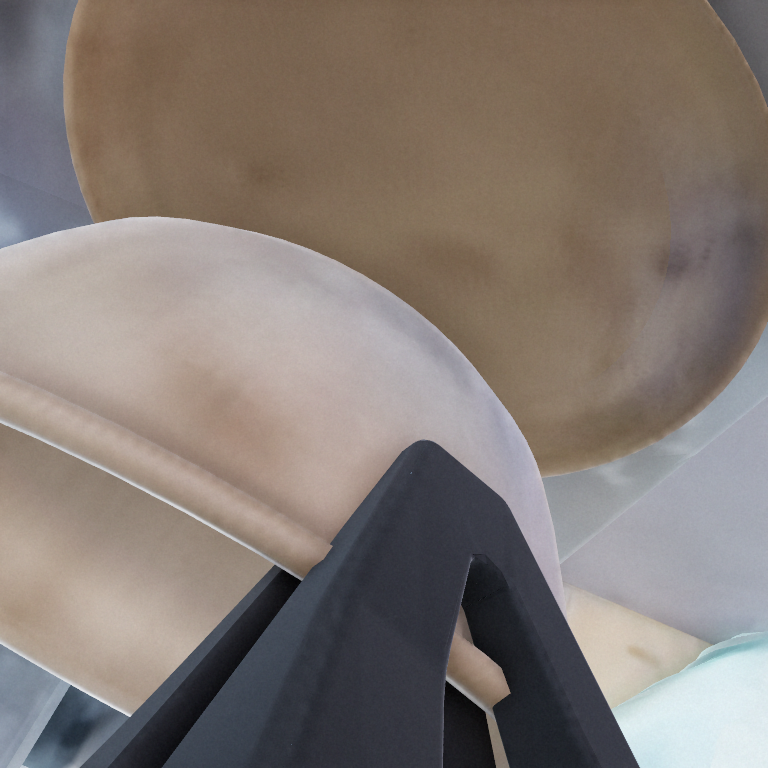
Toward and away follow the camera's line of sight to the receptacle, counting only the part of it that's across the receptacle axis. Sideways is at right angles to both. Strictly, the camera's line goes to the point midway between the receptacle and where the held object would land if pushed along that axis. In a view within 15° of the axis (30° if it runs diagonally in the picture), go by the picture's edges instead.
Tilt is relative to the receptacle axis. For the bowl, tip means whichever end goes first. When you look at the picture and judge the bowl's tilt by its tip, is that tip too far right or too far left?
The tip is too far right.
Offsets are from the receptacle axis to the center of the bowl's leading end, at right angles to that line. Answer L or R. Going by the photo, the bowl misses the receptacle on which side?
L
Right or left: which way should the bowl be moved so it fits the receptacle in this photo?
right
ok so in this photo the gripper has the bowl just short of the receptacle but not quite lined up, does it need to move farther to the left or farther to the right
farther to the right
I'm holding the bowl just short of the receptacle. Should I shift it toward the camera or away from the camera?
I should shift it toward the camera.
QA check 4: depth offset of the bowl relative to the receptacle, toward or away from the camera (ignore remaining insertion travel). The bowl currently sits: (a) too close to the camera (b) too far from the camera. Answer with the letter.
b
